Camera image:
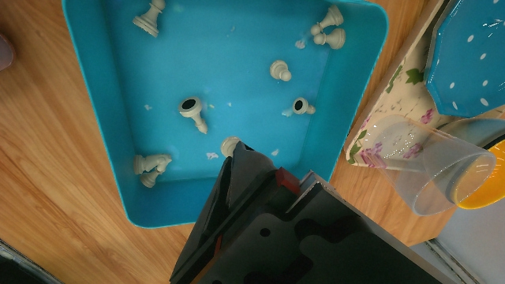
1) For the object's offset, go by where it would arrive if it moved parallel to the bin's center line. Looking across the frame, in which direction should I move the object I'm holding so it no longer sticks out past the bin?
To the right.

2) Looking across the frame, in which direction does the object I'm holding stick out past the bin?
To the left.

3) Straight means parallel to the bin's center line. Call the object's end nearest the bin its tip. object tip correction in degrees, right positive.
13.3

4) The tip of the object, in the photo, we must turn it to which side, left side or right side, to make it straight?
right
